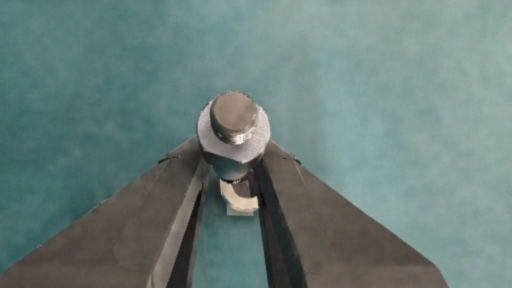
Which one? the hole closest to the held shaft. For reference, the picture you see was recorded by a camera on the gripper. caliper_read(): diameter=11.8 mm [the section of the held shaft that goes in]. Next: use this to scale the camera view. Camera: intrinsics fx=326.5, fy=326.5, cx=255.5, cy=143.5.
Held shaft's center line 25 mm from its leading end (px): (232, 156)
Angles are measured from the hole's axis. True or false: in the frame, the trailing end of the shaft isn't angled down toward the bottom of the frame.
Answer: False
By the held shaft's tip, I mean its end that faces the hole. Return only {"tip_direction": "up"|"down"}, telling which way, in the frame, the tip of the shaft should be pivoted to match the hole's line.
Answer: {"tip_direction": "down"}
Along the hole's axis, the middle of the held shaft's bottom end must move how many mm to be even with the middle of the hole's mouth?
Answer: Can't tell exactly when looking along the axis: about 1 to 17 mm. A look from the side would settle it.
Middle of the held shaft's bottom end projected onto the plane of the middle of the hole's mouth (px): (230, 176)
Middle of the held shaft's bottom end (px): (231, 171)
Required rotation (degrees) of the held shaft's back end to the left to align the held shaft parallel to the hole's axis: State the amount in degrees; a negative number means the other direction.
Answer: 0
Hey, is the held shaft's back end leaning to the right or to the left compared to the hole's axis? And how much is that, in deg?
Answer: 0°
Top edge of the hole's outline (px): (248, 165)
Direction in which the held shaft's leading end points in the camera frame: [-0.08, 0.29, 0.95]
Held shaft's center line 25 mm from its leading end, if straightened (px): (232, 154)
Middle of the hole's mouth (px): (247, 181)
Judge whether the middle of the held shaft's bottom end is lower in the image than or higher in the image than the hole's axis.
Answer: Higher
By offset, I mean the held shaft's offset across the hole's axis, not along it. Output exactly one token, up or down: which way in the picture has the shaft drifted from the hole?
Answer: up
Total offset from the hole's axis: 8.0 mm
